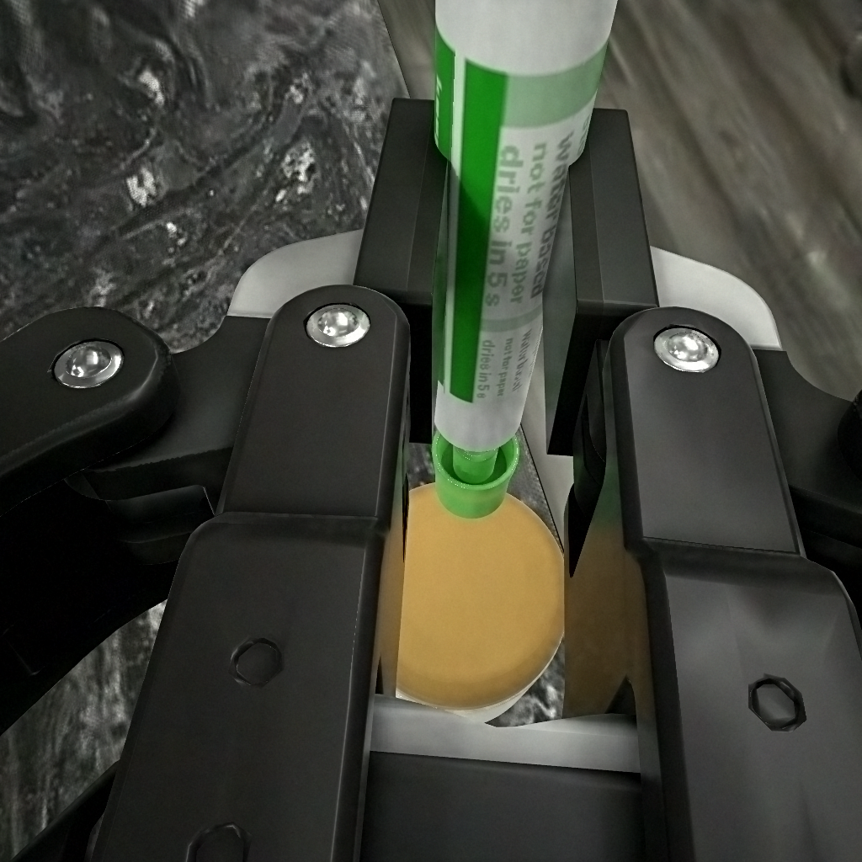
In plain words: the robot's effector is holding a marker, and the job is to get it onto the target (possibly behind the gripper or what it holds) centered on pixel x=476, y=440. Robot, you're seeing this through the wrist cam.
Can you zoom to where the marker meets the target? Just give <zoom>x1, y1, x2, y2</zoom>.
<zoom>380, 310, 560, 490</zoom>
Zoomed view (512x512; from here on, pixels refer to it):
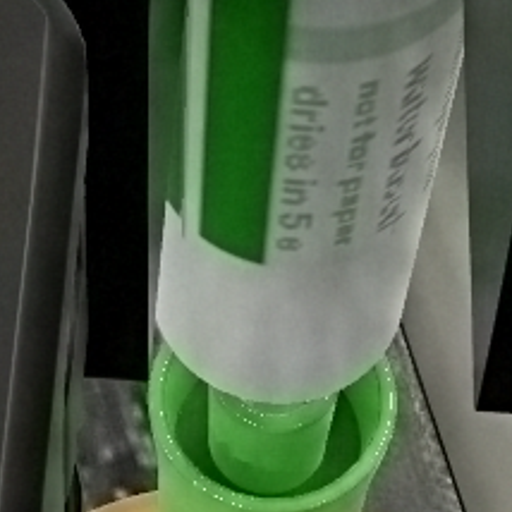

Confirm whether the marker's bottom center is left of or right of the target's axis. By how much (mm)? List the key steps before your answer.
Bottom at (276, 294), target at (275, 370)
Gap along the axis ≈ 13.1 mm
Pushed straight on, it lands at (268, 371)
Its miss has a component of 6.9 px left
Scale that way ≈ 13.73 px/mm
Offset = 6.9 / 13.73 = 0.5 mm
Answer: Left, 0.5 mm

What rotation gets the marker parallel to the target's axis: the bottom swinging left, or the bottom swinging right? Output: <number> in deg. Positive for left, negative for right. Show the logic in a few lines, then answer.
Bottom at (276, 294)
20 mm back along its center line: (295, 135)
If it were straight, that would be at (292, 148)
The difference has a component of 1.3 px right
At about 16.97 px/mm, that's 1.3 / 16.97 = 0.1 mm
Its top leans asin(0.1 / 20) = 0° that way
Answer: 0

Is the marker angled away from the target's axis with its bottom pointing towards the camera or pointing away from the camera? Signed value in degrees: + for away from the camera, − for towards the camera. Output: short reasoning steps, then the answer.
If it were straight, the marker would be seen about 26° from end-on
It's seen about 28° from end-on
Its top leans 28 - 26 = 2° away from the camera, so its bottom points towards the camera
Answer: -2

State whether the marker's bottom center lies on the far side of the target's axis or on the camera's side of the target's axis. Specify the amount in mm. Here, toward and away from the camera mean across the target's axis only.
Camera's side, 0.1 mm
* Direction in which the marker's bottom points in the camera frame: [0.00, 0.45, 0.89]
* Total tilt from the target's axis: 3°
